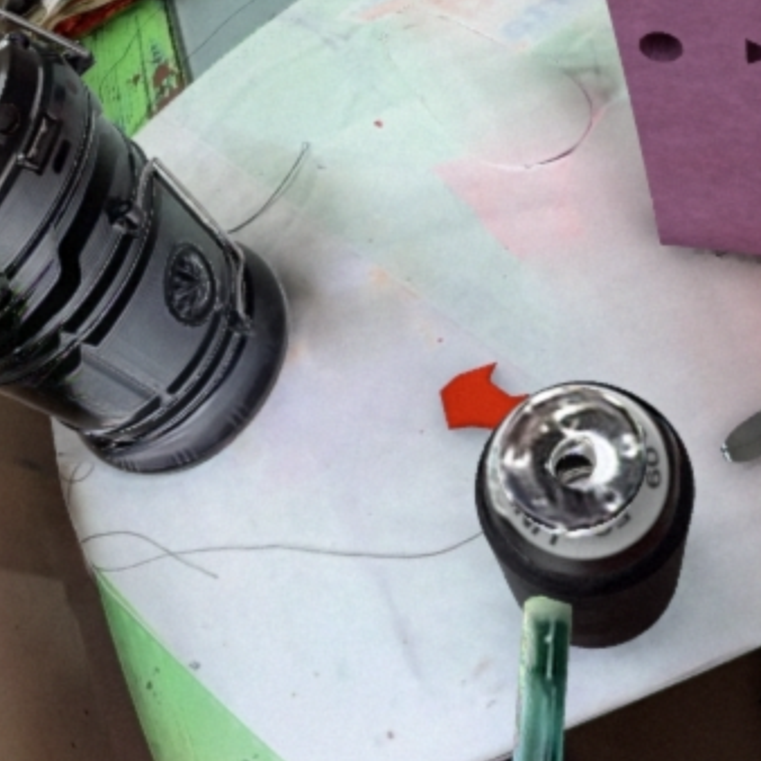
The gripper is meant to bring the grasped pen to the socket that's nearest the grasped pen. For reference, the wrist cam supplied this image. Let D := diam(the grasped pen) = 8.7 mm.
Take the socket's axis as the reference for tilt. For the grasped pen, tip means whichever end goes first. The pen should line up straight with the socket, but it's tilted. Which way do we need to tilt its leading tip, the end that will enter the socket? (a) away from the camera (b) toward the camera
b
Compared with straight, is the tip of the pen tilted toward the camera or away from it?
The tip is tilted 4° away from the camera.
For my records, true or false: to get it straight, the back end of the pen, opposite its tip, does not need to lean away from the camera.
False
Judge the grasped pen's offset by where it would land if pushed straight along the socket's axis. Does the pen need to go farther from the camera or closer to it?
Closer to the camera, by 2.1 mm.
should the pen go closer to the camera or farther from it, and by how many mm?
closer to the camera, 2.1 mm
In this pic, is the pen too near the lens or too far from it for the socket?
Too far
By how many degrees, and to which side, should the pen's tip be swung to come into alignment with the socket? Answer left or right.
7 degrees, right
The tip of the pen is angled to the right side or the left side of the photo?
It is angled to the left side.
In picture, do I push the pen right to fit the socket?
Yes
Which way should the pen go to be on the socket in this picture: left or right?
right
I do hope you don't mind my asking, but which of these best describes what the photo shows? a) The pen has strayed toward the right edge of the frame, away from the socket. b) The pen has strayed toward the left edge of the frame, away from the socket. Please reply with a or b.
b
